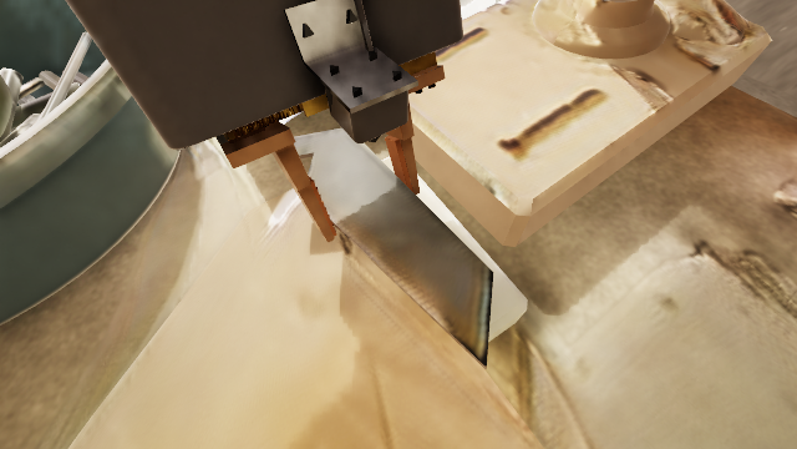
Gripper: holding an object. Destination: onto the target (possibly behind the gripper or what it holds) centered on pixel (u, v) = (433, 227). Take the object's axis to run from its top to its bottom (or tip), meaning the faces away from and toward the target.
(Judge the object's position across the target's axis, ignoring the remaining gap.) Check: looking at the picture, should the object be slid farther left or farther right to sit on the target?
Farther right

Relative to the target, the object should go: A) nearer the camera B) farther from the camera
B

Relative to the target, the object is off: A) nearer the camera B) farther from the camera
A

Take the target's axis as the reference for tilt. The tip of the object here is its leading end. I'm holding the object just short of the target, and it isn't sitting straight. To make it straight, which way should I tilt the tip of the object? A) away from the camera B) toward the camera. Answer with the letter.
A

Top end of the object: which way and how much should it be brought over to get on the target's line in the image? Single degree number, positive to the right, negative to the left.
3.7°

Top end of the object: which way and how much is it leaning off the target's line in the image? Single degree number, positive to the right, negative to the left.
-3.7°

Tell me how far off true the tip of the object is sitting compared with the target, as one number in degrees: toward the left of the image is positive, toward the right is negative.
-3.7°
